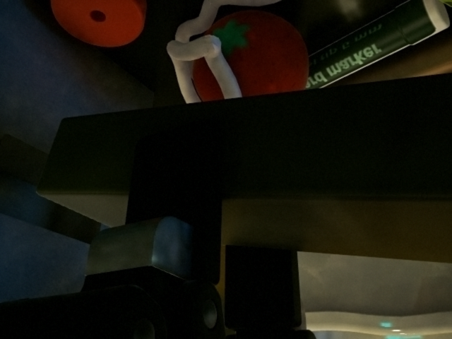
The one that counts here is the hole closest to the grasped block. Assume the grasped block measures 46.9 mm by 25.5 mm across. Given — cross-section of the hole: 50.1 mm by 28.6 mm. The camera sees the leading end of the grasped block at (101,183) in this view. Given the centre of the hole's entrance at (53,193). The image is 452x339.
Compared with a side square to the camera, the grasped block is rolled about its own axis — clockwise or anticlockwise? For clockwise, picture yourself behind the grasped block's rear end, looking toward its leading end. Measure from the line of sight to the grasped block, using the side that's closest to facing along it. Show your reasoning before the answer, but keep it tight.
Across its leading end, its midline runs from (89,219) to (111,149)
Square to the camera, that would run from (101,220) to (101,145)
So it's rolled about 23° clockwise
Answer: Clockwise

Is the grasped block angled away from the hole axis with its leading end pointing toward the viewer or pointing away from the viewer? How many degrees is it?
Away, 2 degrees

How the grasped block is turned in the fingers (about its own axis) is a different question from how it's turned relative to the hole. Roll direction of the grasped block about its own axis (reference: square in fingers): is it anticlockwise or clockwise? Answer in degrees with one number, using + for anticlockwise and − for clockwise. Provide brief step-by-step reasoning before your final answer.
Across its leading end, its midline runs from (89,219) to (111,149)
Square in the fingers, that would run from (89,218) to (112,149)
So it's rolled about 1° anticlockwise
Answer: +1

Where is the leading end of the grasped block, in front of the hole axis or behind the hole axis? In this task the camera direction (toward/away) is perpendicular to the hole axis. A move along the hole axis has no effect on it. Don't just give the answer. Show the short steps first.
Leading end at (101,183), hole at (53,193)
Gap along the axis ≈ 31.4 mm
Pushed straight in, it lands at (42,200)
Its miss has a component of 12.7 px toward the viewer
Scale that way ≈ 2.23 px/mm
Offset = 12.7 / 2.23 = 5.7 mm
Answer: In front

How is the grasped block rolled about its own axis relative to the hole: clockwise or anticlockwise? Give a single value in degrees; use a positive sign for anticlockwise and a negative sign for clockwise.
0

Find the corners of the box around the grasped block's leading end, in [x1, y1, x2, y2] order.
[31, 116, 152, 239]

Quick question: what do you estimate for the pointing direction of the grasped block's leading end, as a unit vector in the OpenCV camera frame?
[-0.85, 0.02, 0.52]

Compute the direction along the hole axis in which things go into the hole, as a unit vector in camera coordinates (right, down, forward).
[-0.83, 0.22, 0.51]

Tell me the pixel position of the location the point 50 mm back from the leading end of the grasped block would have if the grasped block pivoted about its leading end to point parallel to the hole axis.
(224,147)

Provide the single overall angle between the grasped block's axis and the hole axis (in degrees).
12 degrees
